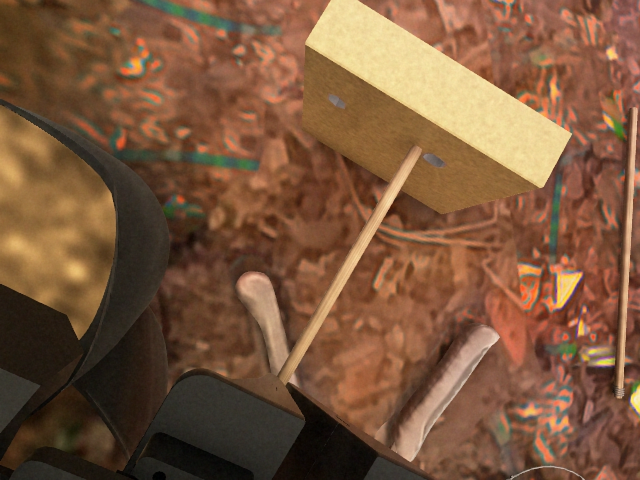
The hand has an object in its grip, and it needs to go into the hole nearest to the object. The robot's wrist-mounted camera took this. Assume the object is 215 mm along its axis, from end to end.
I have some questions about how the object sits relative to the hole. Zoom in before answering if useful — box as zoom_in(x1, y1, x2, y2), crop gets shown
zoom_in(370, 100, 480, 210)
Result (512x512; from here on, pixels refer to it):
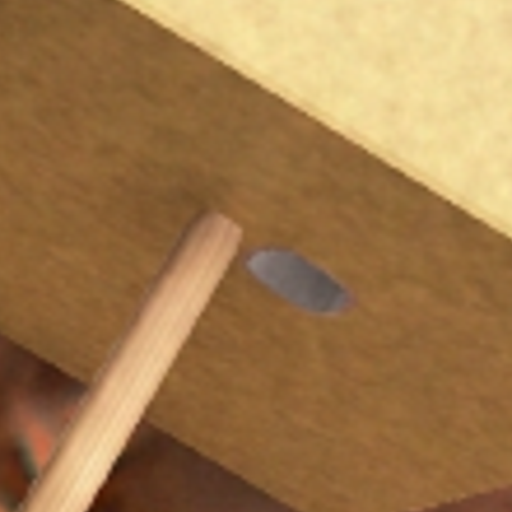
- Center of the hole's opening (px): (298, 281)
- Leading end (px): (219, 222)
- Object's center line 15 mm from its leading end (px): (136, 364)
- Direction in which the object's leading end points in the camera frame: [0.50, -0.86, 0.01]
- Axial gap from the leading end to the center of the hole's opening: 0.09 cm
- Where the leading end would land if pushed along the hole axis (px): (224, 213)
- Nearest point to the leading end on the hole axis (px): (293, 290)
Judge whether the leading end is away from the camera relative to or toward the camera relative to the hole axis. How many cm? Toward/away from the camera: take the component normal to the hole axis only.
0.58 cm toward
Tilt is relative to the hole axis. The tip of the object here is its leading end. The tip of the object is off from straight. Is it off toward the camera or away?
toward
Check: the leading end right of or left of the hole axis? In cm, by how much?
0.89 cm left
